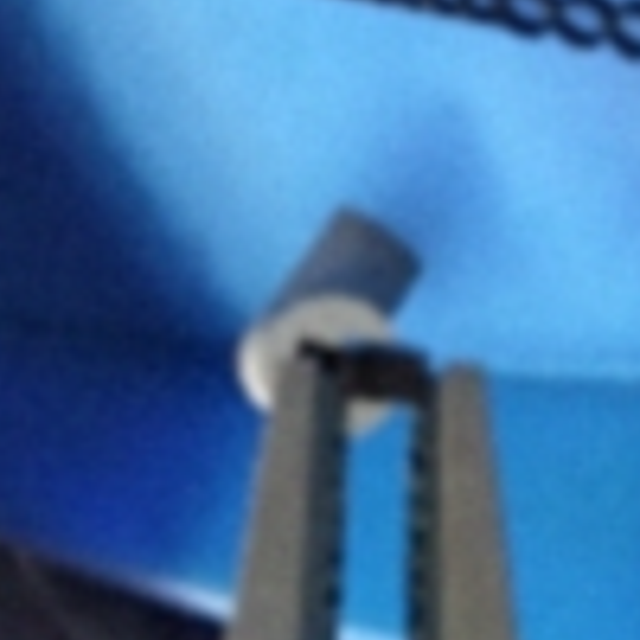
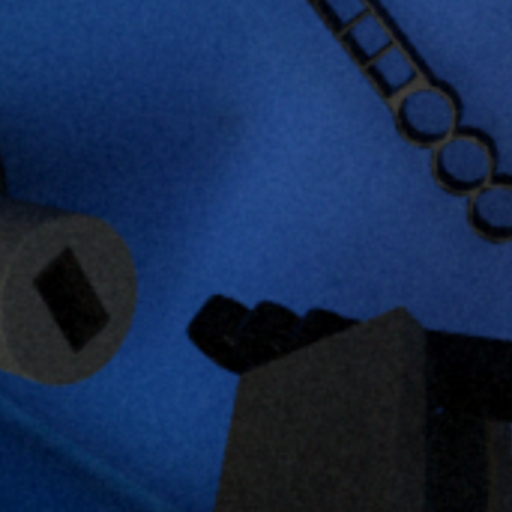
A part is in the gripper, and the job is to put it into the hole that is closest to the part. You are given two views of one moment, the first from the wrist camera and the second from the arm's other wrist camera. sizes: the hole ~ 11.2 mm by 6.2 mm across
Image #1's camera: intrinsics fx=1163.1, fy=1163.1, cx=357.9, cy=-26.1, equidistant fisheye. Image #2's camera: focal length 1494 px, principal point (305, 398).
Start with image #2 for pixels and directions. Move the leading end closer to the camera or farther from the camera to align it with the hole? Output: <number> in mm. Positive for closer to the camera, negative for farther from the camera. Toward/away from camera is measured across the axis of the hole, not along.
4.4

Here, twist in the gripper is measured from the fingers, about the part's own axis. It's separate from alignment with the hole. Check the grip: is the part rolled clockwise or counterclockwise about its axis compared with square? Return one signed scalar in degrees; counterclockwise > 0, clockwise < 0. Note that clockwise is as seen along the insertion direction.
-5.2

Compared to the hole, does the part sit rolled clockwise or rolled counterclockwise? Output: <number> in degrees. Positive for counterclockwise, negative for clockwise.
8.7

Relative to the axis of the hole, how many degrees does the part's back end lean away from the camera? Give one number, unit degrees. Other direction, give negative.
-9.3

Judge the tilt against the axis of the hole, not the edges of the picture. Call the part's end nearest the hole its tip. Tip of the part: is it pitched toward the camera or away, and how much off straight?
Away, 9.3°
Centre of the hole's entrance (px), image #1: (332, 367)
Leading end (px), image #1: (380, 356)
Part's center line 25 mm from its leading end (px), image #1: (380, 361)
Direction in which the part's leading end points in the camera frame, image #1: [0.02, 0.30, 0.95]
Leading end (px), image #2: (206, 331)
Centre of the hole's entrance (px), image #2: (72, 300)
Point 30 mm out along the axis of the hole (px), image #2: (239, 347)
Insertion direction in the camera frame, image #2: [-0.74, -0.22, 0.63]
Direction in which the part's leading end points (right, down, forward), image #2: [-0.65, -0.13, 0.75]
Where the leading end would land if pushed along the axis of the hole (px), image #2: (98, 302)
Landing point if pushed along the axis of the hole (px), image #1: (357, 353)

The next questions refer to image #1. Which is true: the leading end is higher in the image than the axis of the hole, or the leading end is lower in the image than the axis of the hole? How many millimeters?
2.3 mm higher
